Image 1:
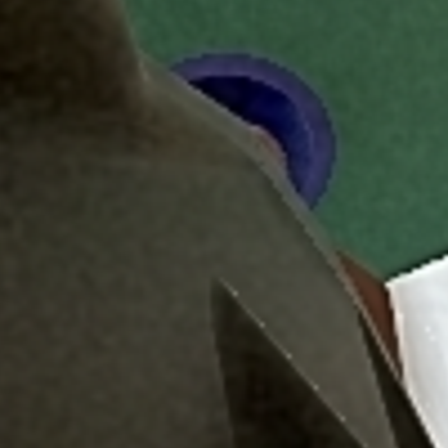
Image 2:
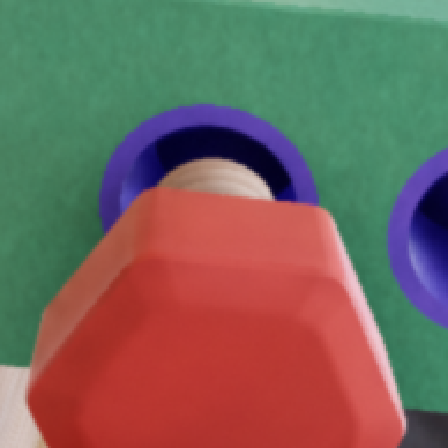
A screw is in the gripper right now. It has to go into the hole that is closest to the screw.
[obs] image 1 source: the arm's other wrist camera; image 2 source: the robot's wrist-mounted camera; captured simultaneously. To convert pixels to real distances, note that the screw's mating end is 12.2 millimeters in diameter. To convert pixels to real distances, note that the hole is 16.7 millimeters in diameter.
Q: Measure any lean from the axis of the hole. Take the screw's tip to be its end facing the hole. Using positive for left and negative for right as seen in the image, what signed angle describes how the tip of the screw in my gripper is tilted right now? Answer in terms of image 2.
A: 7.5°

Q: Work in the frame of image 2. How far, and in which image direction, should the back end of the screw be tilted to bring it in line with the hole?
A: 7.5° to the left
